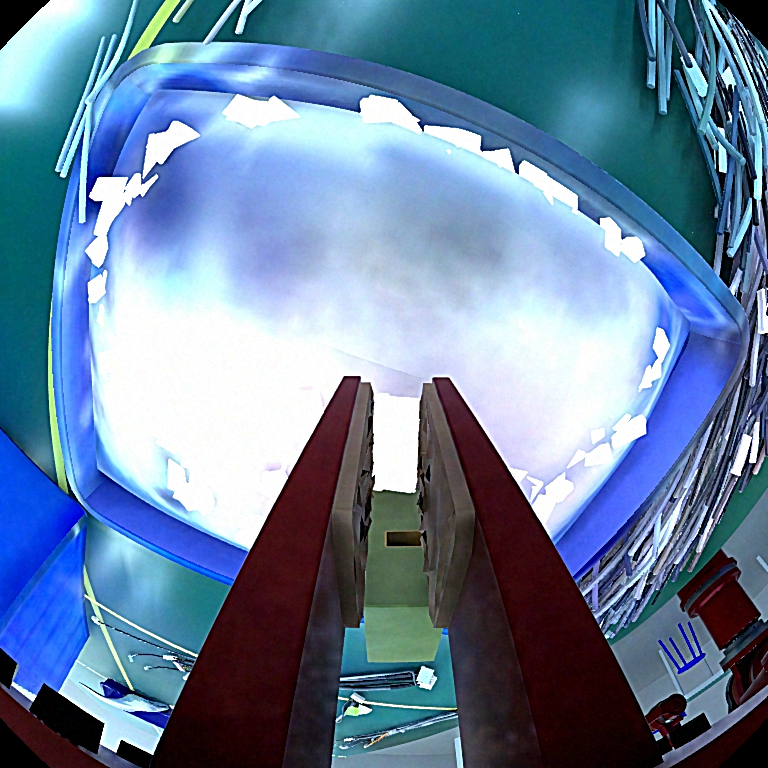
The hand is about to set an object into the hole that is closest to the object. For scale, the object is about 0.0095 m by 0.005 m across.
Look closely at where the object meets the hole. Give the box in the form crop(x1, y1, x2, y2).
crop(190, 310, 560, 680)
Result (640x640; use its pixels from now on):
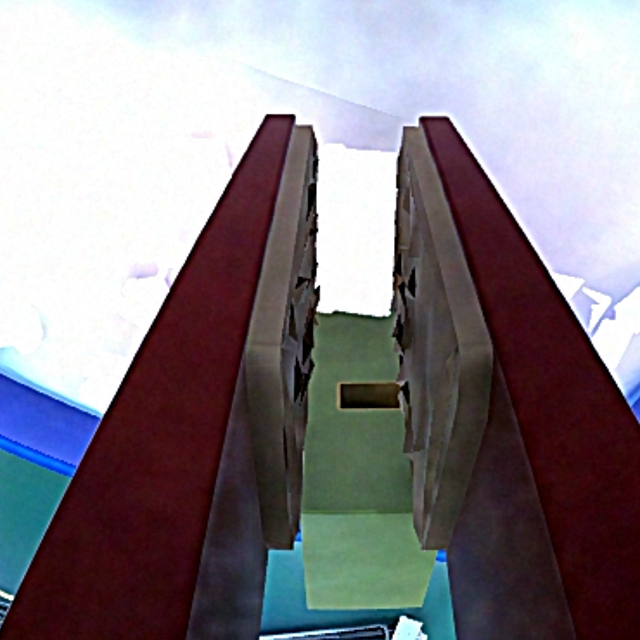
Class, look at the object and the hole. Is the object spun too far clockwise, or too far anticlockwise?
clockwise
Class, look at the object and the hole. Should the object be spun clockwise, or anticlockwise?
anticlockwise
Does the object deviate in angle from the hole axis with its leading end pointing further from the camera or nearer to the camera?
Nearer
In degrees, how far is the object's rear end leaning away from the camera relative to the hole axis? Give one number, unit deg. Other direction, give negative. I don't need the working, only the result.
12
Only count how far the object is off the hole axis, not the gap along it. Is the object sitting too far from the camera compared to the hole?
No
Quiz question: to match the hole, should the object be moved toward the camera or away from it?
Away from it
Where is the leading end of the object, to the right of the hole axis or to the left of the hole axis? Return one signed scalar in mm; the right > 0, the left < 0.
-3
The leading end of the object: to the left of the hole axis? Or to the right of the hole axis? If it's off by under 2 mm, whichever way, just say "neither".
Left
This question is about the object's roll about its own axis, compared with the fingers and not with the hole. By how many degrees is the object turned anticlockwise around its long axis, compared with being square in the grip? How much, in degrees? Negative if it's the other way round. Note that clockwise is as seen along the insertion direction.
-16
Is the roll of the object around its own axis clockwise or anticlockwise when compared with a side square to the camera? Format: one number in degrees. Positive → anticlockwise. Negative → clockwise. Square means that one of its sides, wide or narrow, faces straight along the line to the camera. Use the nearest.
-14
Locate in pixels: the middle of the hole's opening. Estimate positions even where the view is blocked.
(371,395)
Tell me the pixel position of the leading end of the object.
(355,308)
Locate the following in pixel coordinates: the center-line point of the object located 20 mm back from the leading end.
(359,154)
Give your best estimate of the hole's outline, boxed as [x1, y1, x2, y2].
[339, 382, 404, 409]
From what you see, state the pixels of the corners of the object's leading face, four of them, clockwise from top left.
(325,295), (396,304), (388,322), (313,311)
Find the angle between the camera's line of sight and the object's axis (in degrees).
63 deg
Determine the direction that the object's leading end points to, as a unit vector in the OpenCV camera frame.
[-0.01, 0.98, 0.18]
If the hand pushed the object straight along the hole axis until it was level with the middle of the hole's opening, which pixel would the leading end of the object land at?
(351,441)
